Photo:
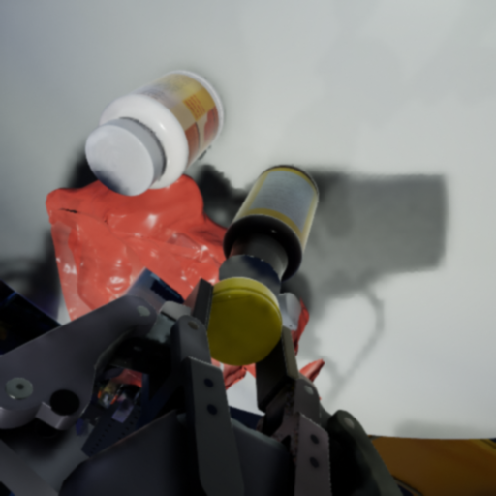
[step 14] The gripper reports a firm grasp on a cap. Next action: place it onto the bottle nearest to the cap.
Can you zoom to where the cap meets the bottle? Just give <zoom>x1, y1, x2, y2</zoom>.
<zoom>170, 230, 330, 390</zoom>
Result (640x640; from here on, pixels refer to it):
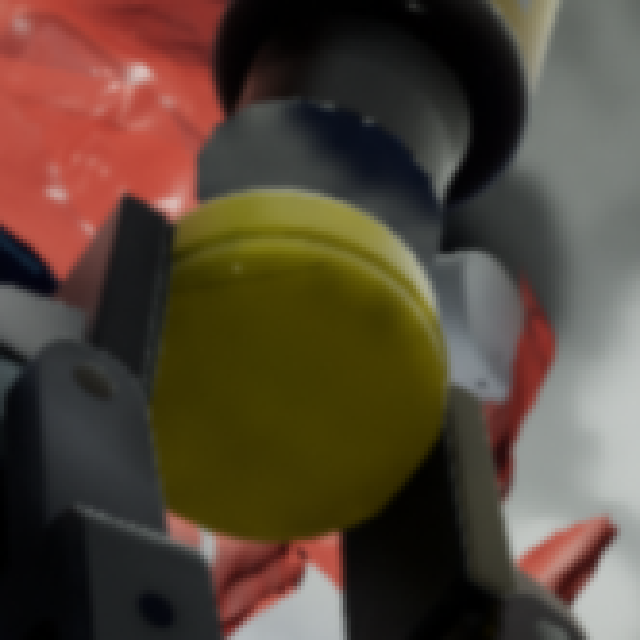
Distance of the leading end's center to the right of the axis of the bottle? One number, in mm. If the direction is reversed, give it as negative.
1.7
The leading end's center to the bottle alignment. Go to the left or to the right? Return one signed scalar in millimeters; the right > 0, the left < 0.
-1.7
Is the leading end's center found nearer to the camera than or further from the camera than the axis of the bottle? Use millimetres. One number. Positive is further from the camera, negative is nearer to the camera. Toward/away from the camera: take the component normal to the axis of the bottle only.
-4.9
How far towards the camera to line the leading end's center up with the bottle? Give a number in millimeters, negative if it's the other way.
-4.9
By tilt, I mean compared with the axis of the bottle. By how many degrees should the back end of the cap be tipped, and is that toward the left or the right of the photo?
11°, toward the left.
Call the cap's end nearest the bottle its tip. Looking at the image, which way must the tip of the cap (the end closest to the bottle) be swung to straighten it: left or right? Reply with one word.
right
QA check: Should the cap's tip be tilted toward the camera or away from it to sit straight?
The tip should be tilted 19° toward the camera.
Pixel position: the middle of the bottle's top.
(316, 206)
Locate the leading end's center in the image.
(275, 335)
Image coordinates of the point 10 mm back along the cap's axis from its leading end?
(274, 381)
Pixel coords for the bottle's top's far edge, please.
(281, 289)
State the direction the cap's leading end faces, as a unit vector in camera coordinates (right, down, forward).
[0.00, -0.37, 0.93]
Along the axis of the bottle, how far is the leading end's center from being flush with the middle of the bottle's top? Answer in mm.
28.8 mm
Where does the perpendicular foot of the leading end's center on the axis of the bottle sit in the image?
(253, 355)
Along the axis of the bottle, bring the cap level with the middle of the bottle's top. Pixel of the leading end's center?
(337, 187)
